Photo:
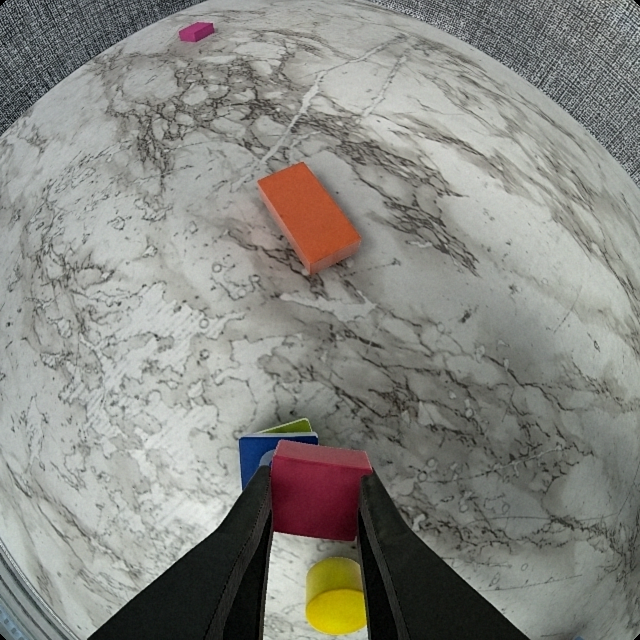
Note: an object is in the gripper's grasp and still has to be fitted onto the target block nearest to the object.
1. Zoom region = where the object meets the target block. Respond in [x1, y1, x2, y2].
[220, 370, 450, 600]
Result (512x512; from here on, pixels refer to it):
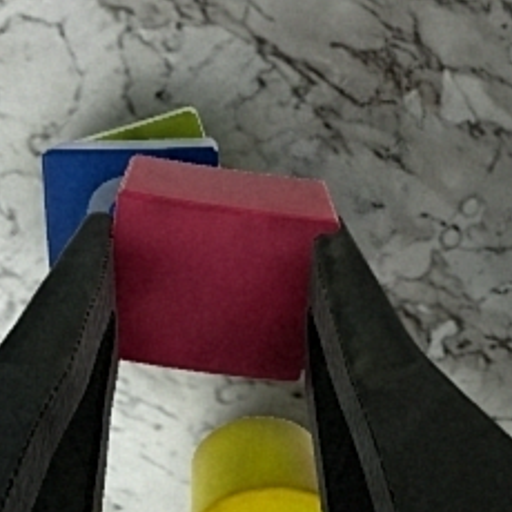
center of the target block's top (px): [133, 233]
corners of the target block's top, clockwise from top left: [39, 149], [219, 145], [228, 310], [51, 313]
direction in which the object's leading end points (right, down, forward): [0.01, 0.02, 1.00]
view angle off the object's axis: 29°
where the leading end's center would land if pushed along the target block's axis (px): [214, 240]
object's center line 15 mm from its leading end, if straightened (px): [218, 275]
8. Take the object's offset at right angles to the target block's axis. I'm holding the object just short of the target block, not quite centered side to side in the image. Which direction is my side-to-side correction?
Leftward.
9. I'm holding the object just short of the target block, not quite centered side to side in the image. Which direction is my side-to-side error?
Rightward.
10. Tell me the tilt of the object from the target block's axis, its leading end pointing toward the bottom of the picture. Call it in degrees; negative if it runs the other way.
-13
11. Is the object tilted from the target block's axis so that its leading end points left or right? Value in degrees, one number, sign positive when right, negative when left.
2
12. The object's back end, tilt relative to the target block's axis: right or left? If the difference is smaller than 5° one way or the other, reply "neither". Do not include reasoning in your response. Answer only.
neither
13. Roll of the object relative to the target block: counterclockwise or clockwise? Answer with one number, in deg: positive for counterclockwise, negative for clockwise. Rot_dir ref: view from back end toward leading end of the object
-12
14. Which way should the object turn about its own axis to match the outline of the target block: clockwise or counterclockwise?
counterclockwise
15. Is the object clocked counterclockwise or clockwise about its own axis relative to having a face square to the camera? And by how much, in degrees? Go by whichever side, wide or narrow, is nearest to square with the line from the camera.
clockwise, 7°
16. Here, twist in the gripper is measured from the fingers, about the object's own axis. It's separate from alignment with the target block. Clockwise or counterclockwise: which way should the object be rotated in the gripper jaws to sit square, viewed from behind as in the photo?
Counterclockwise
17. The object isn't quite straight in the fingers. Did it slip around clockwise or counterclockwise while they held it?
It slipped around clockwise, 10 degrees.
